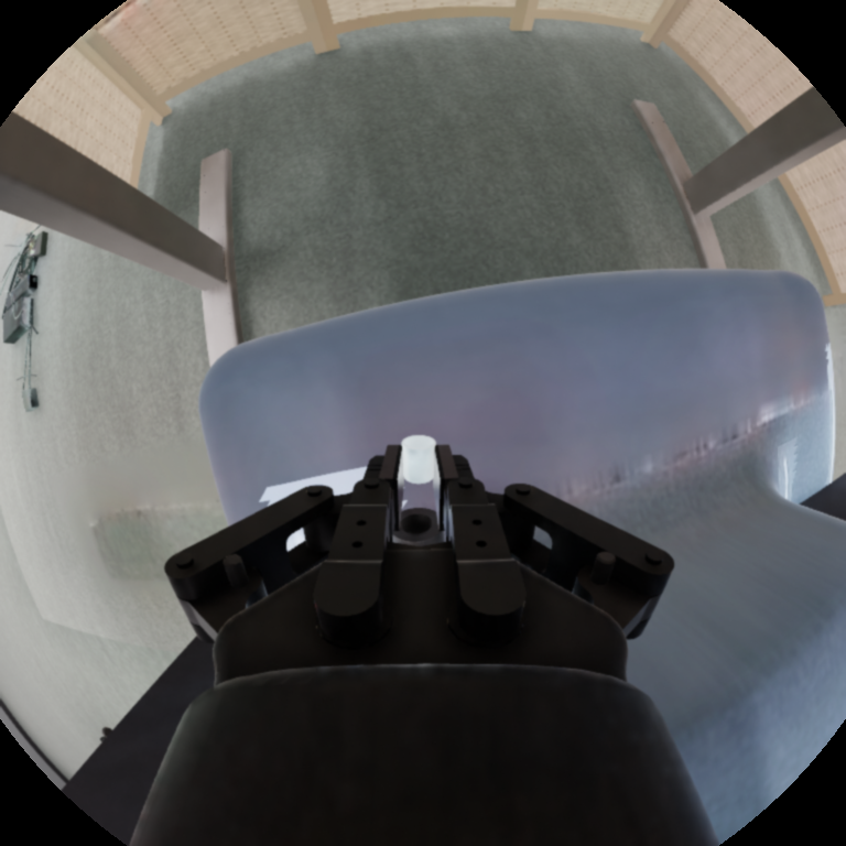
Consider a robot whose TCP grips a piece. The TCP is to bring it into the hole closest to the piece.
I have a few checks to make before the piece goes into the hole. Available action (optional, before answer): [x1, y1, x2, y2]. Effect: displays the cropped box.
[340, 420, 490, 570]
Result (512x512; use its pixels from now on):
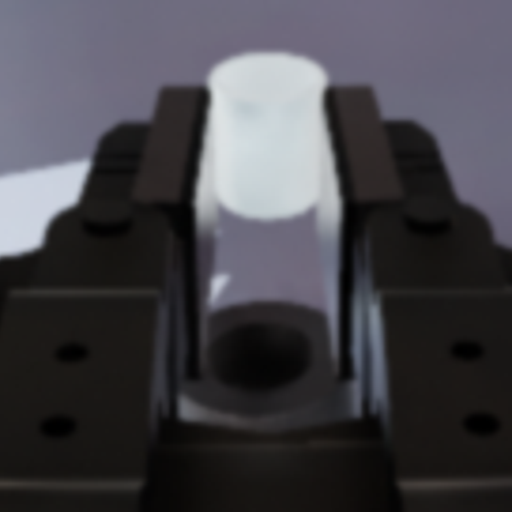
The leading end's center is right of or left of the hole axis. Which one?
Right
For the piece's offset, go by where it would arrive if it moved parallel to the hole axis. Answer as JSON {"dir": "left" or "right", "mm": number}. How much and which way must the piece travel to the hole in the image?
{"dir": "left", "mm": 3}
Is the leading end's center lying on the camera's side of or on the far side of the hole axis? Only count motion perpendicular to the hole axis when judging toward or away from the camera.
Far side
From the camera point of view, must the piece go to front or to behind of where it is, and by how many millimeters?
To front, 3 mm
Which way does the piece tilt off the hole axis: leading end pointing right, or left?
Left
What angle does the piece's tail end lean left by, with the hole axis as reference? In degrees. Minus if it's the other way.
-3.7
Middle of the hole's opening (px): (259, 355)
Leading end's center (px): (268, 195)
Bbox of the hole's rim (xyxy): [205, 322, 314, 390]
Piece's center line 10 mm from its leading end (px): (268, 128)
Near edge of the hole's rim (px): (262, 390)
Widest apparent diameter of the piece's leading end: 105 px
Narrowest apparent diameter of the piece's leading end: 53 px
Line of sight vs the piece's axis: 59.5 degrees
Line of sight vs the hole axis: 51.2 degrees
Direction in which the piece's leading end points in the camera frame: [0.00, 0.93, 0.37]
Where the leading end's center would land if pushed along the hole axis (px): (280, 338)
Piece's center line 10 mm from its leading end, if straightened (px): (263, 129)
